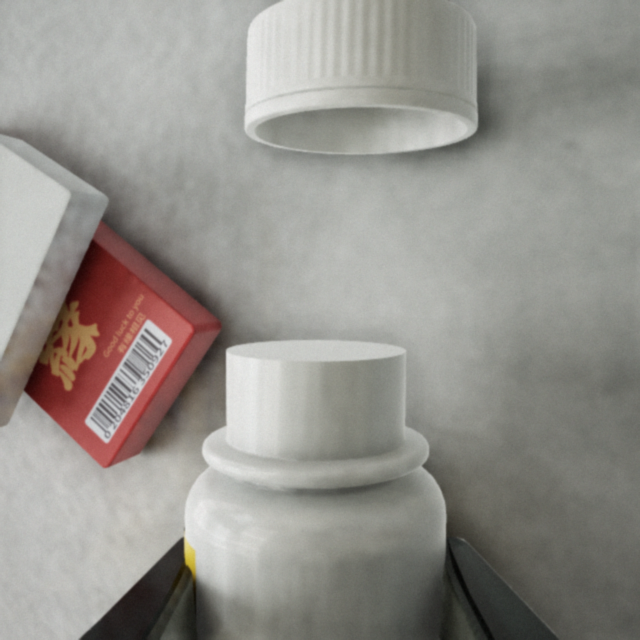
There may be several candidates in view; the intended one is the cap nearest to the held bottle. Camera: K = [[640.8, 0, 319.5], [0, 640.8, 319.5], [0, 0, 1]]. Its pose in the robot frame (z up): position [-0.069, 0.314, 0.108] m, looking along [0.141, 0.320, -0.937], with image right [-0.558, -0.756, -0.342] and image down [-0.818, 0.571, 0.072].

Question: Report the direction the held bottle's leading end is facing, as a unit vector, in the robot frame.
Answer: [0.80, -0.60, -0.01]

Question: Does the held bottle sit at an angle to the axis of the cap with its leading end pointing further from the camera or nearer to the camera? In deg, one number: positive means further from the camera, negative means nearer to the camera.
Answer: 0

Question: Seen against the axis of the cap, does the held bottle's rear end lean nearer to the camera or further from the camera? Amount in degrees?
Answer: 0°

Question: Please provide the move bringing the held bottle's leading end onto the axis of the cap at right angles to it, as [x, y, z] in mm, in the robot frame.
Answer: [-2.6, -3.5, -5.9]

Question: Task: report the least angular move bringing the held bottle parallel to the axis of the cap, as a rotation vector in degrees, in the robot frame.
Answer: [0, 0, 0]

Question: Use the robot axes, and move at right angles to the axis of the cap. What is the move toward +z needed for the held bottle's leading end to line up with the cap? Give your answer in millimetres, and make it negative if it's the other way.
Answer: -5.9

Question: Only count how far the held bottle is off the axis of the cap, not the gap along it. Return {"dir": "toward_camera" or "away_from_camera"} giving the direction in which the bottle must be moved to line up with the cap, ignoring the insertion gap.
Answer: {"dir": "away_from_camera"}

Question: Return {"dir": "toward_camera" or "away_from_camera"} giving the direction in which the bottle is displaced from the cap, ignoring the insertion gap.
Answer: {"dir": "toward_camera"}

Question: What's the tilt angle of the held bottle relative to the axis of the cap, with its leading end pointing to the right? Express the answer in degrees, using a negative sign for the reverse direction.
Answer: 0
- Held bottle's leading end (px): [316, 349]
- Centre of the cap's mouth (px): [359, 133]
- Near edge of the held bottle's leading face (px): [312, 361]
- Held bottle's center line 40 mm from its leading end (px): [315, 626]
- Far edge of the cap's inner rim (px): [356, 153]
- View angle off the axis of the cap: 78°
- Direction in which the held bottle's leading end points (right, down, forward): [0.00, -1.00, -0.07]
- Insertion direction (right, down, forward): [0.00, -1.00, -0.08]
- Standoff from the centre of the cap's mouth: 30.3 mm
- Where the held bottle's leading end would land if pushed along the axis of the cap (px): [316, 127]
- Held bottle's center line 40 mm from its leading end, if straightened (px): [315, 625]
